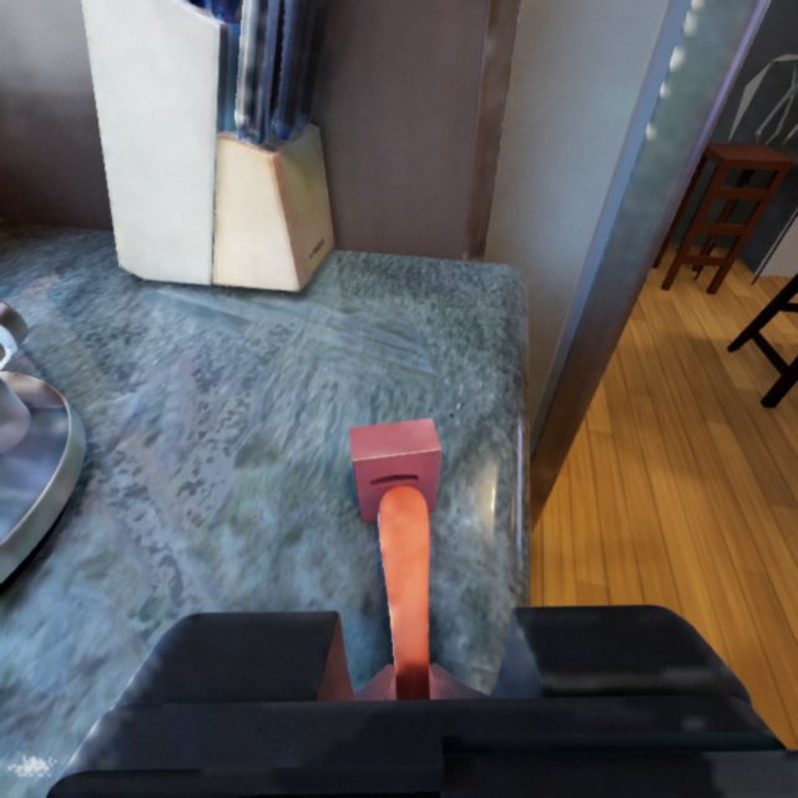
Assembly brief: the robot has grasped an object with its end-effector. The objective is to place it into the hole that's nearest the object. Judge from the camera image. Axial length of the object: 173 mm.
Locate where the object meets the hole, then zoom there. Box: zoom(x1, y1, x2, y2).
zoom(260, 420, 530, 690)
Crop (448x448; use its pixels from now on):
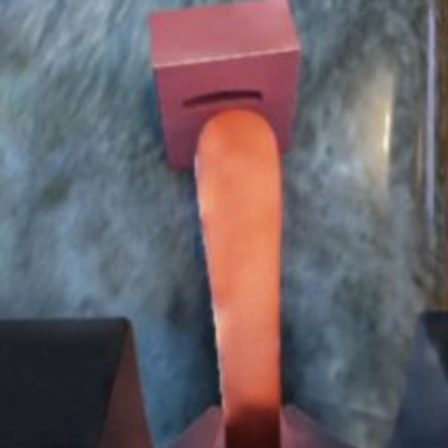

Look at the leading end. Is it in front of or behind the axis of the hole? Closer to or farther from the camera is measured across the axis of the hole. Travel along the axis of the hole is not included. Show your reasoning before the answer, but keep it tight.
Leading end at (235, 112), hole at (221, 100)
Gap along the axis ≈ 0.4 mm
Pushed straight in, it lands at (235, 111)
Its miss has a component of 13.9 px away from the viewer
Scale that way ≈ 2.06 px/mm
Offset = 13.9 / 2.06 = 6.7 mm
Answer: behind

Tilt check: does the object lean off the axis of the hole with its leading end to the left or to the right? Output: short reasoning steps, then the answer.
Leading end at (235, 112)
50 mm back along its center line: (249, 308)
If it were straight, that would be at (270, 299)
The difference has a component of 22.8 px to the left
At about 4.38 px/mm, that's 22.8 / 4.38 = 5.2 mm
Its rear end leans asin(5.2 / 50) = 6° that way, so its leading end points to the right
Answer: right

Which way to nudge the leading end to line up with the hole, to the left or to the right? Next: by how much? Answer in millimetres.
left, 3.2 mm

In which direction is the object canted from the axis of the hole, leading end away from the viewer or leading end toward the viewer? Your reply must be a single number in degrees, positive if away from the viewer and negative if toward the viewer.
-6

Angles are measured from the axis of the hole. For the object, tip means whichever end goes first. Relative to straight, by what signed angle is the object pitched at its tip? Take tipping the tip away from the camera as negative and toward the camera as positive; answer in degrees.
+6°
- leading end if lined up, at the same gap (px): (222, 101)
